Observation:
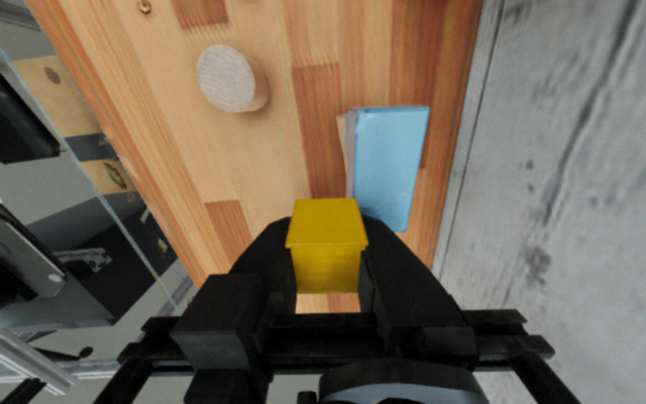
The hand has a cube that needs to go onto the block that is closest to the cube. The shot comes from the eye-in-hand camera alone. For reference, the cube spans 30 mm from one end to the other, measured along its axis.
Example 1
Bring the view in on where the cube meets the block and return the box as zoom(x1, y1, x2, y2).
zoom(200, 60, 500, 360)
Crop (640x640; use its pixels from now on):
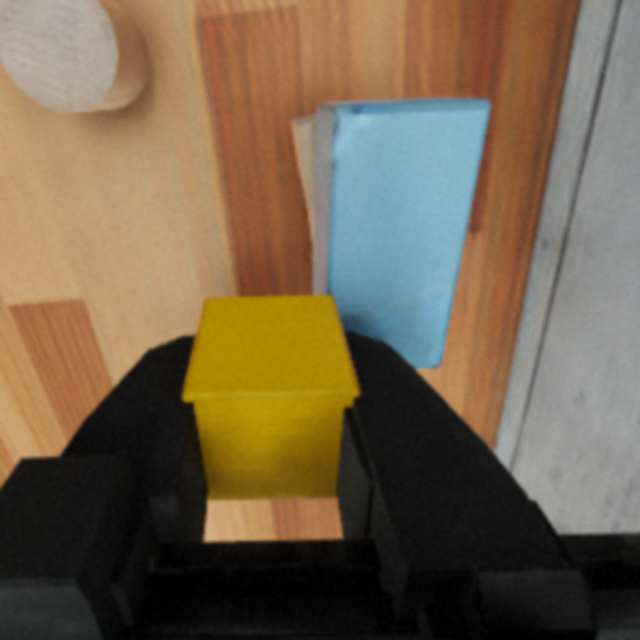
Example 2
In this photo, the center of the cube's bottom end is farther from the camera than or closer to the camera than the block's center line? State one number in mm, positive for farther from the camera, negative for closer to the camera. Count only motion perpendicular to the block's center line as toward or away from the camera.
10
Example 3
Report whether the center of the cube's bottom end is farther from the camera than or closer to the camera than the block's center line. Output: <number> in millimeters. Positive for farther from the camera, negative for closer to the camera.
10
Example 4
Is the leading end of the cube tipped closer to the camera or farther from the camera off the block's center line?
closer
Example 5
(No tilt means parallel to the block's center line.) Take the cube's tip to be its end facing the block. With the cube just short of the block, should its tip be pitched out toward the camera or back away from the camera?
Back away from the camera
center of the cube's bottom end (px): (269, 346)
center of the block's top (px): (396, 258)
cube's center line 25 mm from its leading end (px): (271, 431)
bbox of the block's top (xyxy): [323, 99, 496, 374]
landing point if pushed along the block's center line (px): (269, 338)
